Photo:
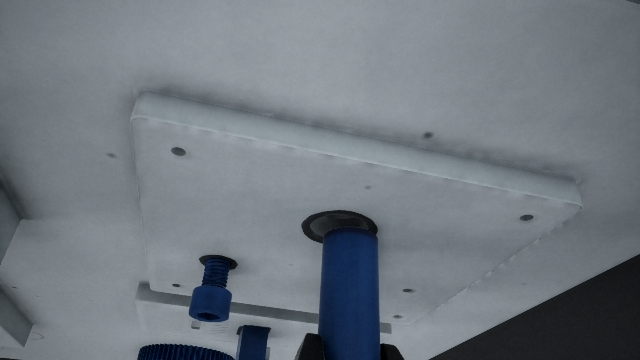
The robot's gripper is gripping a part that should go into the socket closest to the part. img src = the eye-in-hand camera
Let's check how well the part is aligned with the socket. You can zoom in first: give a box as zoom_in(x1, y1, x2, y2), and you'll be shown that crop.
zoom_in(260, 150, 460, 350)
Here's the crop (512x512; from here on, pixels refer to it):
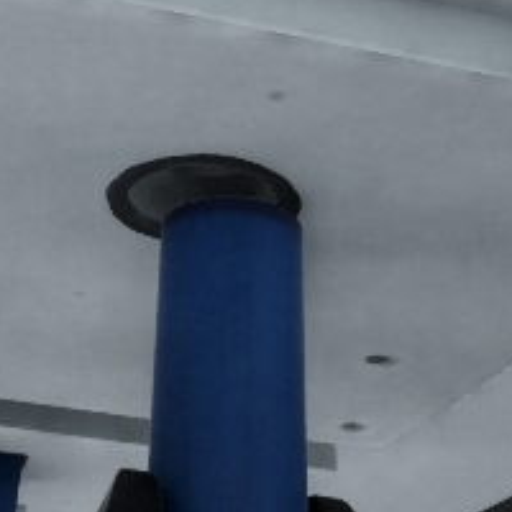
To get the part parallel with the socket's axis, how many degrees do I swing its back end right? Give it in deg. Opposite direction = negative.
0
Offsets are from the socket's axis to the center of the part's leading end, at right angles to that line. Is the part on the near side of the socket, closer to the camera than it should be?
No
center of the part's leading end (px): [231, 226]
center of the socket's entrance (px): [202, 203]
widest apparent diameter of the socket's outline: 152 px
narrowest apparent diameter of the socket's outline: 70 px
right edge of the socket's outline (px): [279, 206]
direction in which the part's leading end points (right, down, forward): [0.05, -0.83, 0.56]
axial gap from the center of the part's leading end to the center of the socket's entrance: 1.2 mm
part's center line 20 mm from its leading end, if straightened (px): [227, 398]
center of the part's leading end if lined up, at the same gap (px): [202, 212]
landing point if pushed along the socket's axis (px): [231, 217]
